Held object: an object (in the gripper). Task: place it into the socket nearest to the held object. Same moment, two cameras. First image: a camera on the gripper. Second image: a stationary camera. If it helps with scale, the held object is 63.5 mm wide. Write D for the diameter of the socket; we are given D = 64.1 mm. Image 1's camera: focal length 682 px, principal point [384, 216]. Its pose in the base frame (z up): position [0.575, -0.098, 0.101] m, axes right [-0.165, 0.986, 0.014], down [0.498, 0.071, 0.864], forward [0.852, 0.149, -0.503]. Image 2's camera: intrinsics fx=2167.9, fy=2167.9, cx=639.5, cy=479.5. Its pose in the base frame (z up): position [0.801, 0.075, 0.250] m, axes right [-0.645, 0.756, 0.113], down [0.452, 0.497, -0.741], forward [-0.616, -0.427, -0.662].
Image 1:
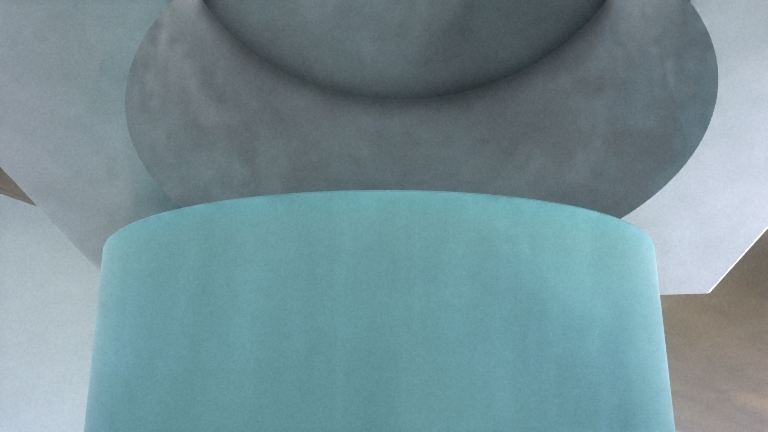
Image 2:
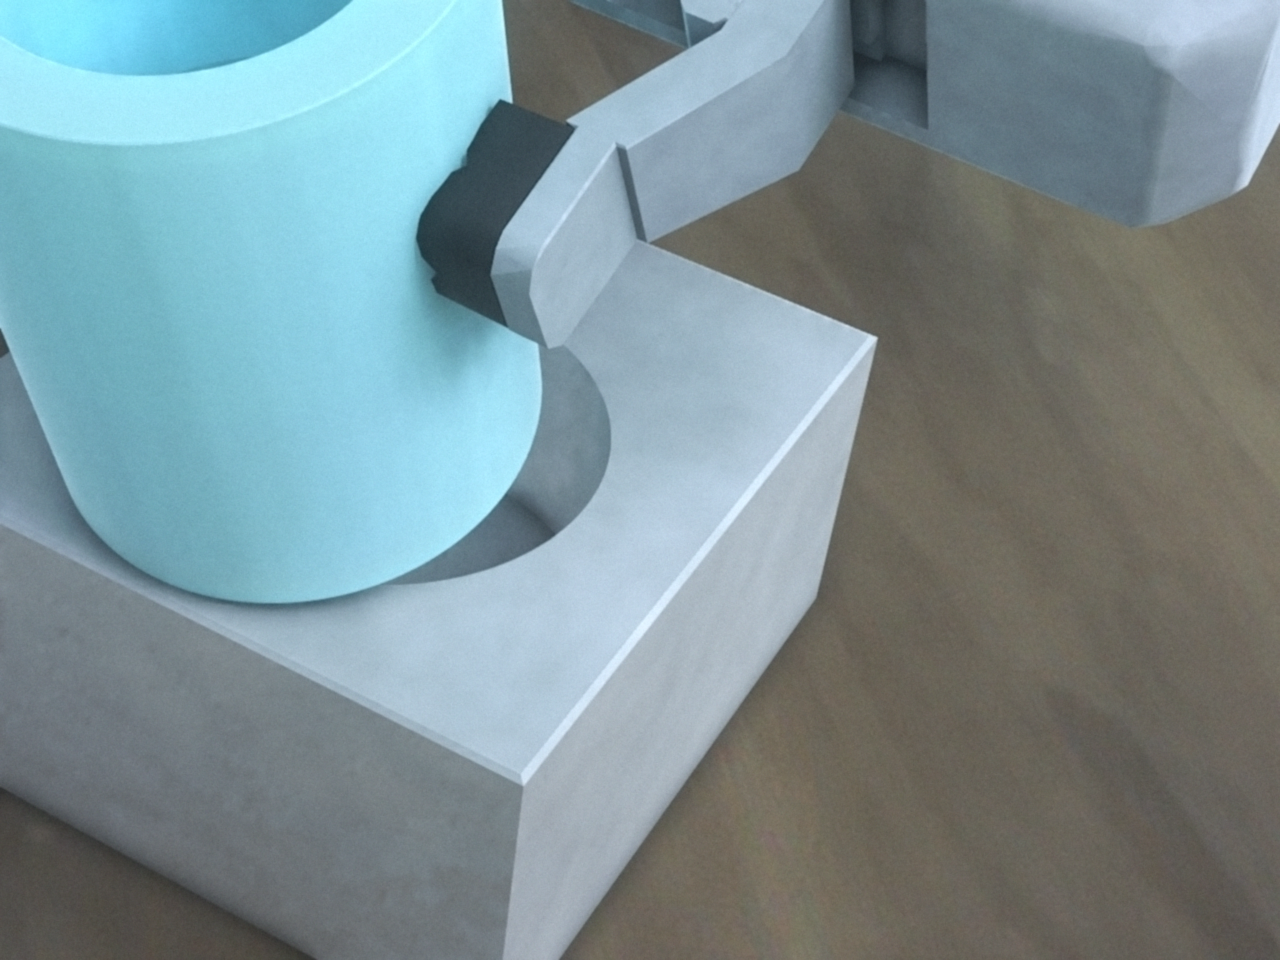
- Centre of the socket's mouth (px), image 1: [417, 155]
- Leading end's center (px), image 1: [379, 266]
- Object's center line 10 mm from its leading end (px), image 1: [379, 348]
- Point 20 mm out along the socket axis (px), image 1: [425, 317]
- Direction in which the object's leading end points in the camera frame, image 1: [-0.01, -0.96, 0.26]
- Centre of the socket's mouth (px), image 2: [378, 419]
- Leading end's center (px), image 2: [300, 400]
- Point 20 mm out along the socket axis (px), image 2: [383, 303]
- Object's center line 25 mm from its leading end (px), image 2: [268, 274]
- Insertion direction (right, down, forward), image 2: [-0.11, 0.74, 0.66]
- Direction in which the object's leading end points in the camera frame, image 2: [0.03, 0.58, 0.81]
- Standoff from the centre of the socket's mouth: 9 mm
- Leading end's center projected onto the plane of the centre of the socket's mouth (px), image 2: [299, 449]
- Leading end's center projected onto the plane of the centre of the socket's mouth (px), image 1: [378, 206]

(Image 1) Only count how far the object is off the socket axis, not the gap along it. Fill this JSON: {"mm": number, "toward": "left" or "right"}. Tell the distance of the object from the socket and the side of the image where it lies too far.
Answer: {"mm": 5, "toward": "left"}

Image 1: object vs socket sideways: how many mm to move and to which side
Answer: 5 mm, right

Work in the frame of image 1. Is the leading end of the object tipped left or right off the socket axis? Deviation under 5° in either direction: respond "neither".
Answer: neither

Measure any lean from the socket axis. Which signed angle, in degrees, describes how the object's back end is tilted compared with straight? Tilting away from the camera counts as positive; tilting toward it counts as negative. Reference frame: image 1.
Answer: +15°

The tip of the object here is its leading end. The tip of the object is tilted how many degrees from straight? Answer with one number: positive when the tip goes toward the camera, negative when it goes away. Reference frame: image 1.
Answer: +15°

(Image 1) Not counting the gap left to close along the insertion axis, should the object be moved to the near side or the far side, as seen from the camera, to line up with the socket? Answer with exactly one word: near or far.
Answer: near

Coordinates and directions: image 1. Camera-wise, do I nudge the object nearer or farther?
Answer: nearer
